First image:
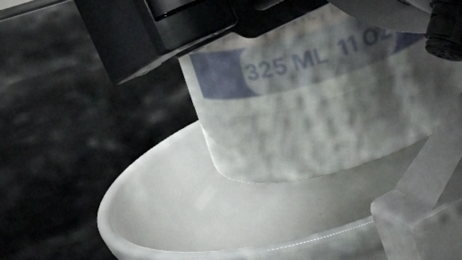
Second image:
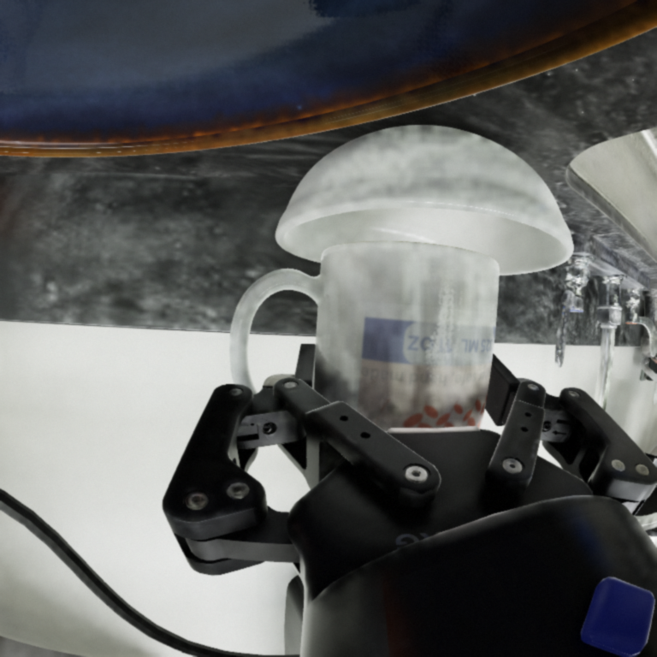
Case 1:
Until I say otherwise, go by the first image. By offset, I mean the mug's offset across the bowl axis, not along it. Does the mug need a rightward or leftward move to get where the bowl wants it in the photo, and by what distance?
Leftward, 10 mm
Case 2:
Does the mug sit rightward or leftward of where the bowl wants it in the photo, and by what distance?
Rightward, 10 mm
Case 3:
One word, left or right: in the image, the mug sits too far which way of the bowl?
right
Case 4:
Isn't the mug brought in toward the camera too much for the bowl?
Yes
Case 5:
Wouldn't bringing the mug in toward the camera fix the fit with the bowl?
No
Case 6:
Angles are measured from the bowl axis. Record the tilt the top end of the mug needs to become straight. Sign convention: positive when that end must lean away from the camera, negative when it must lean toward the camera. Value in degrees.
-2°
